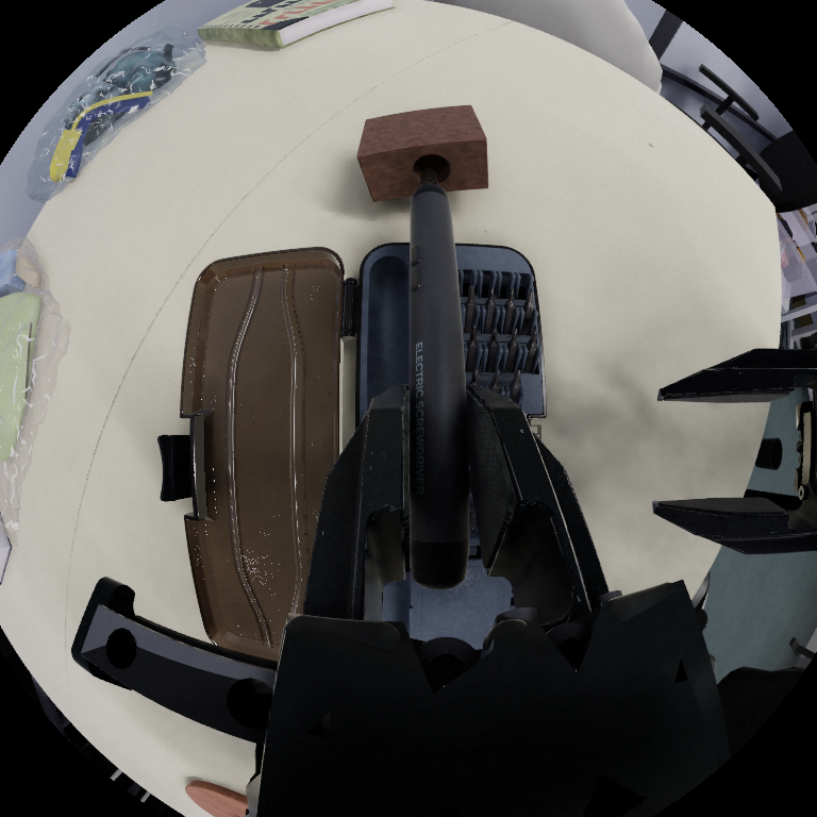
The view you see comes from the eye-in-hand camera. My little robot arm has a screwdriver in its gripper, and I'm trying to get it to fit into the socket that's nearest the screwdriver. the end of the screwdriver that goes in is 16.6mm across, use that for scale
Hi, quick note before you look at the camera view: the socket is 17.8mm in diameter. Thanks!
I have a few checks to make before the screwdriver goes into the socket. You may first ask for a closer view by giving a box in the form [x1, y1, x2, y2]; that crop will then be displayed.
[350, 140, 500, 290]
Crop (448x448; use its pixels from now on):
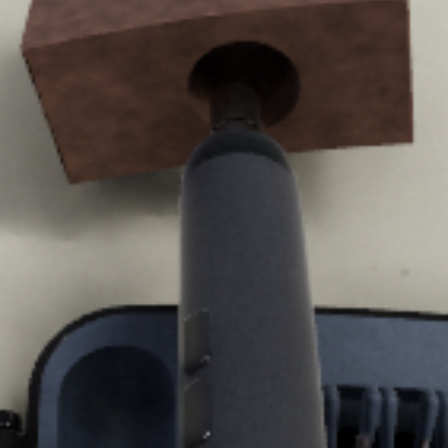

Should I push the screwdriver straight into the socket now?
No. Tilt the screwdriver's rear end 3° toward the camera, pivoting on its leading end. Move the screwdriver 0.2 cm right and 0.1 cm away from the camera. Then guide it straight in.
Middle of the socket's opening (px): (244, 87)
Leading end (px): (233, 100)
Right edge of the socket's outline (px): (301, 84)
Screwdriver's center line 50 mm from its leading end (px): (247, 329)
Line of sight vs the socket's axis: 31°
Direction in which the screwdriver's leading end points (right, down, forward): [0.00, -0.97, 0.25]
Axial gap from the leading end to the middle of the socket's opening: 0.5 cm
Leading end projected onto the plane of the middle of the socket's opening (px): (232, 85)
